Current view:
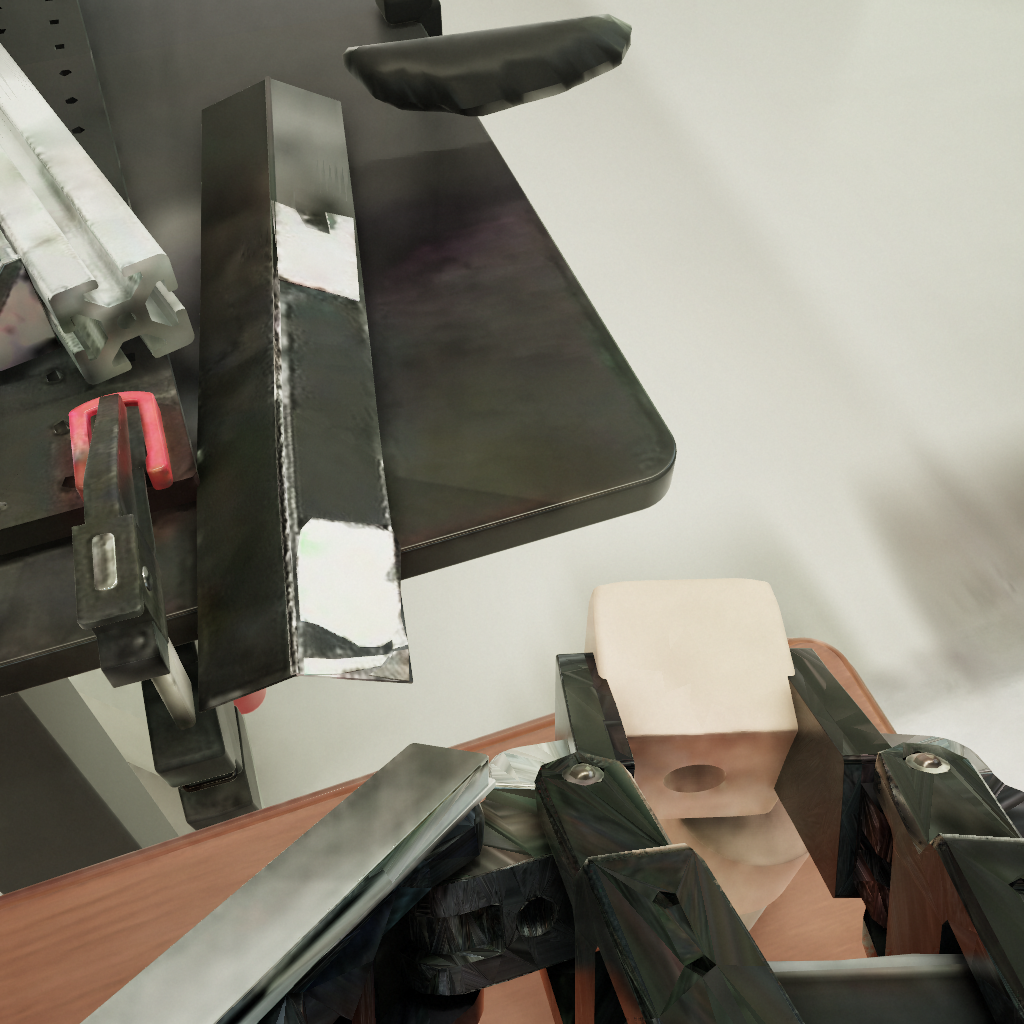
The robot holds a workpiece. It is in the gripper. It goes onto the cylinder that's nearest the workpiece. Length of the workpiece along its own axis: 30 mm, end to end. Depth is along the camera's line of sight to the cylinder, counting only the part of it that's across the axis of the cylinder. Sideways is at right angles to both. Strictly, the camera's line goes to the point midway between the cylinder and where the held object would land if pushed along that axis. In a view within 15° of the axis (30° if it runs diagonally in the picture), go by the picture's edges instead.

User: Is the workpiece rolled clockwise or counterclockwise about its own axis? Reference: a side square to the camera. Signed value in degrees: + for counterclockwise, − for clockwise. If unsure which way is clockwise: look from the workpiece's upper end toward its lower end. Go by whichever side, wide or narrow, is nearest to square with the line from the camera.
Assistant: +19.8
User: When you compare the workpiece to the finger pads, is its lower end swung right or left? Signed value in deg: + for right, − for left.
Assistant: +0.4
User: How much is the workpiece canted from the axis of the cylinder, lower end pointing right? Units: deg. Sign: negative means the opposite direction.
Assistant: +1.0
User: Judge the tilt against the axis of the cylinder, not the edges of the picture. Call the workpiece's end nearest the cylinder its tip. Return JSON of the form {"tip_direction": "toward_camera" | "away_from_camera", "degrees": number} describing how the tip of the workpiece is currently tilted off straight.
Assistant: {"tip_direction": "toward_camera", "degrees": 2.0}
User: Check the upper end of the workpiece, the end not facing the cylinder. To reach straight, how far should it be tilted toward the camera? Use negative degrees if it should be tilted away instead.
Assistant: 2.0°
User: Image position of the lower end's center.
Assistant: (672, 743)
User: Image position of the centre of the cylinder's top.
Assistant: (749, 781)
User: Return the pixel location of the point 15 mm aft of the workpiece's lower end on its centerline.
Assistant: (682, 700)
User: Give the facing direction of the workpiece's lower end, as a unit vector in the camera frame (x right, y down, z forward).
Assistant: [0.00, 0.64, 0.76]
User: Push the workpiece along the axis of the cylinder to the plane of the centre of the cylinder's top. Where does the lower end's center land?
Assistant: (670, 748)
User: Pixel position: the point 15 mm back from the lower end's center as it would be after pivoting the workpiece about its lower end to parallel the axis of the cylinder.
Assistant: (683, 703)
